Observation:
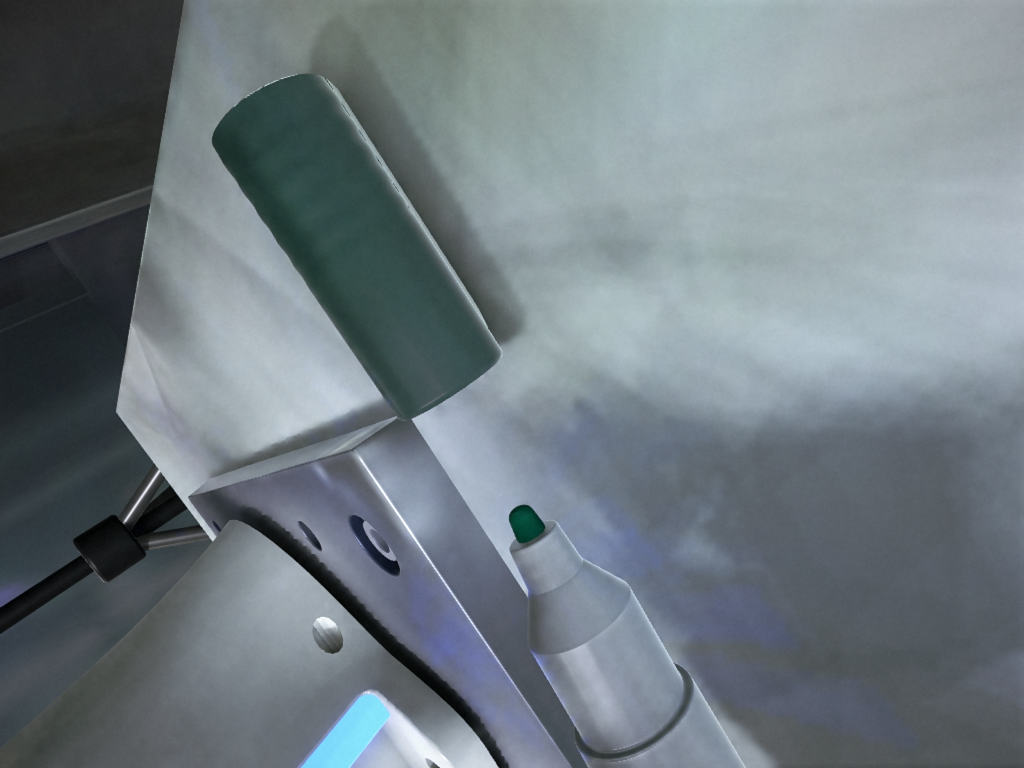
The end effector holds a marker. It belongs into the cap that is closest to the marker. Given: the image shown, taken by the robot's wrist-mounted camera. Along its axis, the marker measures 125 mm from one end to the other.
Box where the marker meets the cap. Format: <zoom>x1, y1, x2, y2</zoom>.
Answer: <zoom>230, 210, 750, 730</zoom>
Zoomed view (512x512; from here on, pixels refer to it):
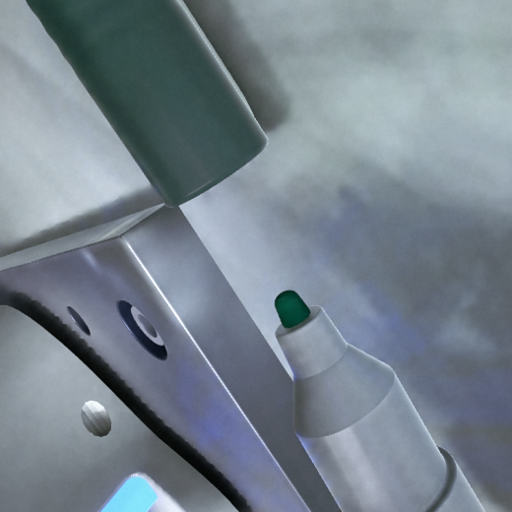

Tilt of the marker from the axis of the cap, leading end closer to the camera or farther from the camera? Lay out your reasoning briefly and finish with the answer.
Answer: Leading end at (282, 293)
30 mm back along its center line: (394, 487)
If it were straight, that would be at (399, 469)
The difference has a component of 12.7 px closer to the camera
At about 5.0 px/mm, that's 12.7 / 5.0 = 2.5 mm
Its back end leans asin(2.5 / 30) = 5° that way, so its leading end points farther from the camera
So: farther

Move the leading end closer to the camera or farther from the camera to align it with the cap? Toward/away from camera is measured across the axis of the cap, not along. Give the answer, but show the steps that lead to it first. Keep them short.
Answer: Leading end at (282, 293), cap at (219, 174)
Gap along the axis ≈ 16.1 mm
Pushed straight in, it lands at (212, 189)
Its miss has a component of 9.0 px closer to the camera
Scale that way ≈ 0.89 px/mm
Offset = 9.0 / 0.89 = 10.1 mm
So: farther

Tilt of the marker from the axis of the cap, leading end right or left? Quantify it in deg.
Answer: right, 4°
